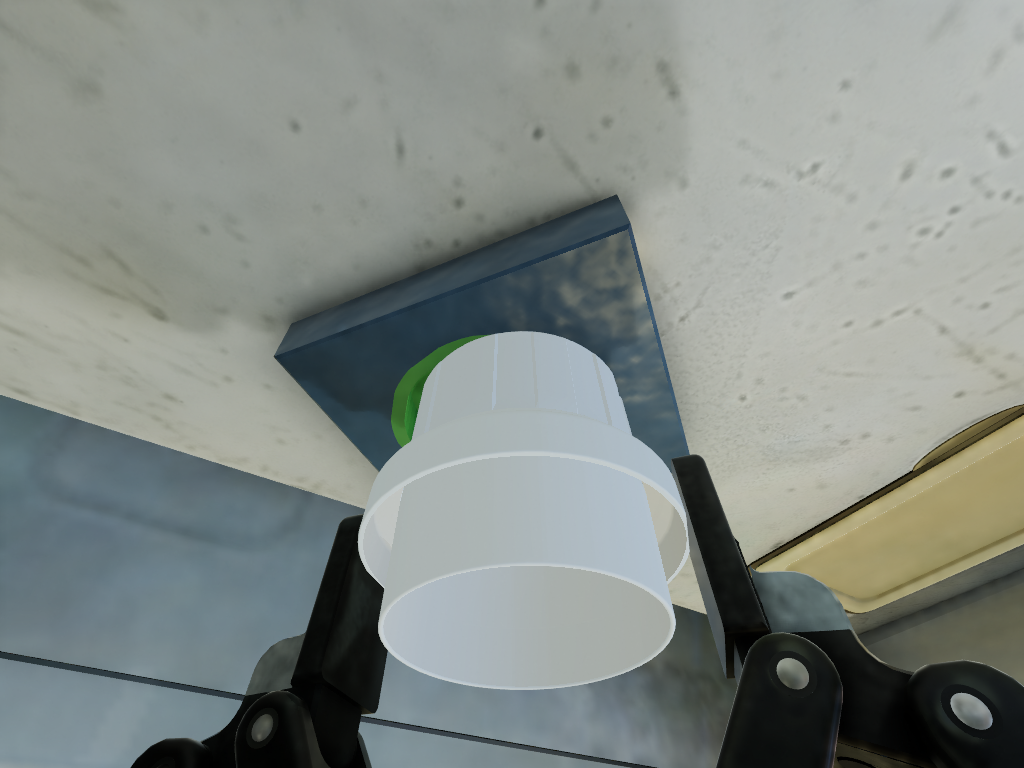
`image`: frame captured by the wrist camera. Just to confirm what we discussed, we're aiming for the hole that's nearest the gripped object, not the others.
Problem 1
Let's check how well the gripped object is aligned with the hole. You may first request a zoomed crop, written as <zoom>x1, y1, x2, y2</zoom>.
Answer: <zoom>230, 170, 740, 680</zoom>
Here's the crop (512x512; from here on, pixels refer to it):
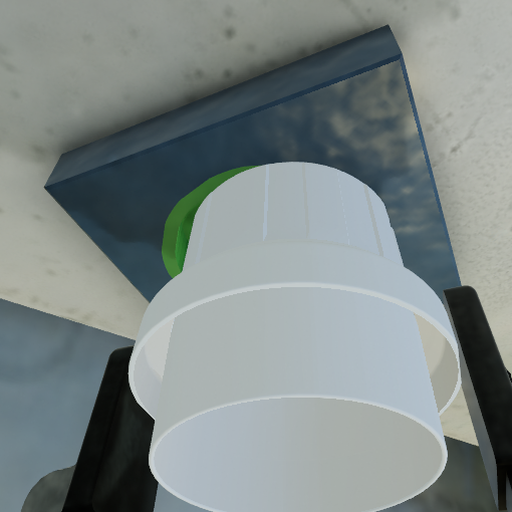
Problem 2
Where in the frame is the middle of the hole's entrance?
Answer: (275, 255)
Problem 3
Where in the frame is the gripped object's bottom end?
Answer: (291, 240)
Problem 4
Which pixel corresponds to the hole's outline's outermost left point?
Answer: (176, 258)
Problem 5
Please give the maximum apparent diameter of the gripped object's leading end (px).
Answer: 199
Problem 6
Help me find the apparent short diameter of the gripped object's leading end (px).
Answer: 143
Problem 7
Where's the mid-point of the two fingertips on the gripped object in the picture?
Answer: (293, 312)
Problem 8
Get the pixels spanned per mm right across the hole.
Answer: 3.2
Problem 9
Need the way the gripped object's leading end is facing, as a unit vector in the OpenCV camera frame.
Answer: [-0.01, -0.66, 0.75]
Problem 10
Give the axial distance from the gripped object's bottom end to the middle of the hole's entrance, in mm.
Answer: 3
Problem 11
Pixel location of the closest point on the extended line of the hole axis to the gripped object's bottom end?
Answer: (275, 263)
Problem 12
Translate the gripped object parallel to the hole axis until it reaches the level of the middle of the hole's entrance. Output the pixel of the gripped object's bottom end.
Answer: (291, 233)
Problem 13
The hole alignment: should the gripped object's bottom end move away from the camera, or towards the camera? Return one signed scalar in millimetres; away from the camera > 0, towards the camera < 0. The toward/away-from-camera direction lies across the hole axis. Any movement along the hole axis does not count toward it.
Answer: +9
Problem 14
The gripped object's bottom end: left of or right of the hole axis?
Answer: Right
